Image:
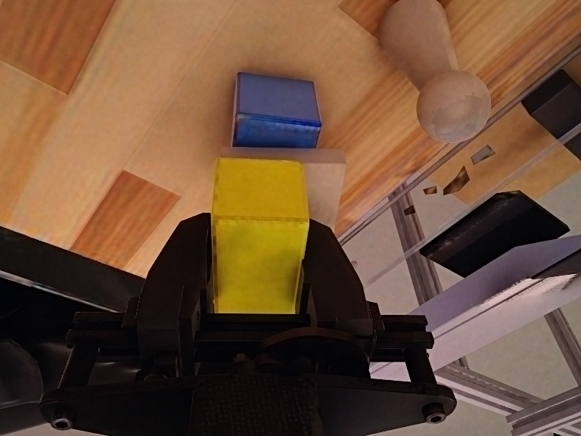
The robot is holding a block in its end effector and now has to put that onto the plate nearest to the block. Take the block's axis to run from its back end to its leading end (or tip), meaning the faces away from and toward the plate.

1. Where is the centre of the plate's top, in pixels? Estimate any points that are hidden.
[280, 210]

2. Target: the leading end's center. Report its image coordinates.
[256, 223]

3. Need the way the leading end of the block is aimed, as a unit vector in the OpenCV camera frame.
[-0.05, -0.70, 0.71]

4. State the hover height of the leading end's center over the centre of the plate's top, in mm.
5 mm

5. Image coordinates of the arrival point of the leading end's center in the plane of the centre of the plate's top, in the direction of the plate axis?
[256, 214]

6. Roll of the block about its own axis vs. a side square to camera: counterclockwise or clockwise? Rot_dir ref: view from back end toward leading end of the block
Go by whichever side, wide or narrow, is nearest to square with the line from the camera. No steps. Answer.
clockwise

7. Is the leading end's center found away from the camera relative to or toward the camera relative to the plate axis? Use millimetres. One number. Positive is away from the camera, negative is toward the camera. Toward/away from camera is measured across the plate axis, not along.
1

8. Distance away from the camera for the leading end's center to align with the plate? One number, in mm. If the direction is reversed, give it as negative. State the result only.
-1

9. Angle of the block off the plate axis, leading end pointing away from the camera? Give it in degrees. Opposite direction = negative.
1

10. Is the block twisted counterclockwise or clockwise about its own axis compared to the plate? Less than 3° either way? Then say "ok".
ok

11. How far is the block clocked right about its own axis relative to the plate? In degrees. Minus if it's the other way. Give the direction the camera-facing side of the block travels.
1
